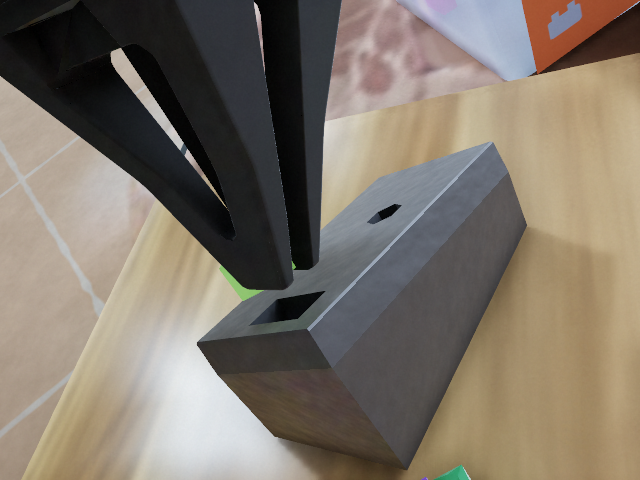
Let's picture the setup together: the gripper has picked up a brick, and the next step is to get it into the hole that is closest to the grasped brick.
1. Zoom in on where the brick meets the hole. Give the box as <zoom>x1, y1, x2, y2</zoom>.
<zoom>200, 240, 340, 380</zoom>
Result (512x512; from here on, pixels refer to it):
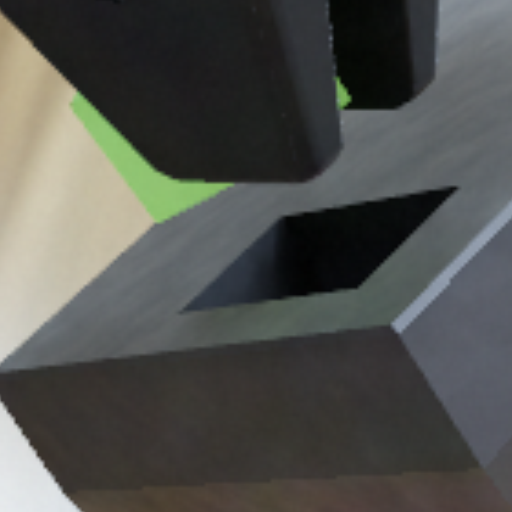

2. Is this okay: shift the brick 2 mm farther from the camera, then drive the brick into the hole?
No. That move goes the wrong way. Swing the brick's back end 4° right and 9° closer to the camera, pivoting on its leading end. Shift the brick 2 mm closer to the camera. Then slide it straight in.

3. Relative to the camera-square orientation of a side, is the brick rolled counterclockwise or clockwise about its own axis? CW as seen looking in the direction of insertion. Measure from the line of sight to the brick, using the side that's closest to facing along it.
counterclockwise

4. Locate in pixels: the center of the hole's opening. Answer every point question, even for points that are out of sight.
(316, 250)

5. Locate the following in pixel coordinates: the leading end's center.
(256, 159)

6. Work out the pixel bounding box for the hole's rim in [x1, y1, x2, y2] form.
[178, 184, 461, 313]

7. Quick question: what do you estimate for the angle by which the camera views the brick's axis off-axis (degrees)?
84°

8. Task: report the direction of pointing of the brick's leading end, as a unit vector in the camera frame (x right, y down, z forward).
[0.58, 0.81, 0.10]

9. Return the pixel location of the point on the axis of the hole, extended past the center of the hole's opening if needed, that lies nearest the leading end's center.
(262, 164)

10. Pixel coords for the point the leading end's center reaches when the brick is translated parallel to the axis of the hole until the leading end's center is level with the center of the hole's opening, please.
(310, 244)
